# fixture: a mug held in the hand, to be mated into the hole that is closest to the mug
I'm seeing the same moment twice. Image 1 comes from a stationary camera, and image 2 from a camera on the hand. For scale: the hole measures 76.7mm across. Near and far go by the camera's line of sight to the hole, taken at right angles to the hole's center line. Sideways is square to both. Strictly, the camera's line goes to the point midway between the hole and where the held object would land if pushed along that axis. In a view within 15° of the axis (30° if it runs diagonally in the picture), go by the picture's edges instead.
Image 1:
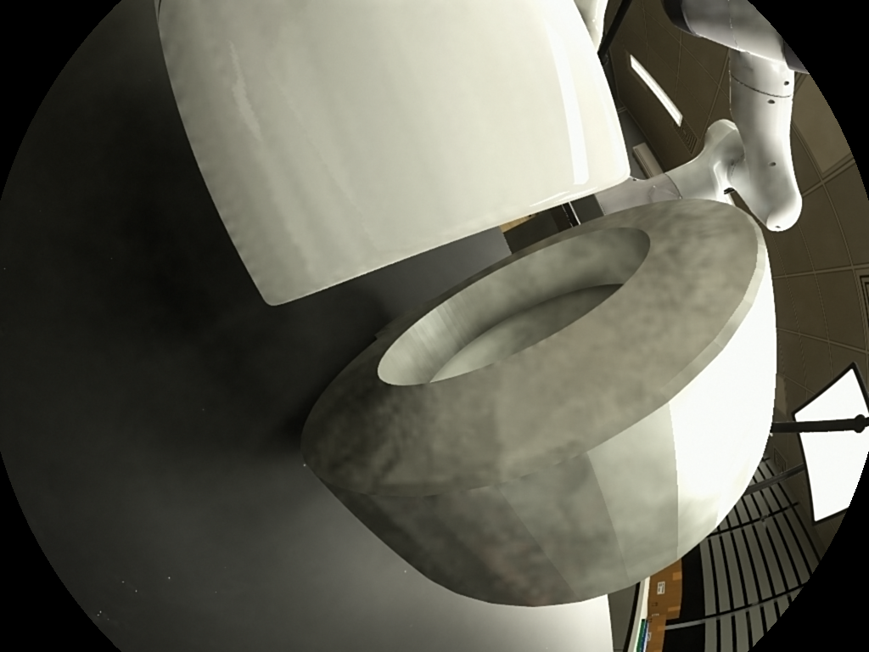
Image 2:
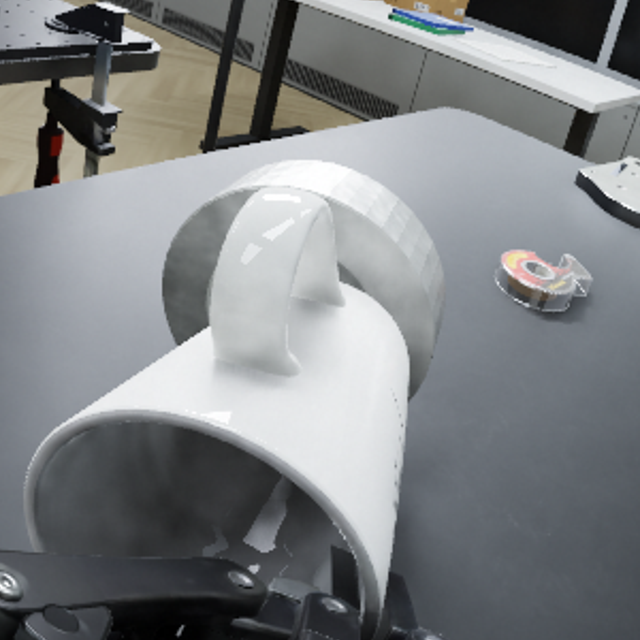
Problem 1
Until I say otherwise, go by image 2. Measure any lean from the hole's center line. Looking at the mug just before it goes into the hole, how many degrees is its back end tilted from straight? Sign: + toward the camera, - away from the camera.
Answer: +11°

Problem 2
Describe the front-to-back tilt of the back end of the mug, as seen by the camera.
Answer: Leaning toward the camera

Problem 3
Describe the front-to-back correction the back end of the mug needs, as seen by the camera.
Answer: Leaning away from the camera

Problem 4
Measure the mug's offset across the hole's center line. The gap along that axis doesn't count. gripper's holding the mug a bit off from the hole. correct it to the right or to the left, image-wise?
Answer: to the left

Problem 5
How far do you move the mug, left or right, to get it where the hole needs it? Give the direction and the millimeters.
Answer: 18.8 mm left
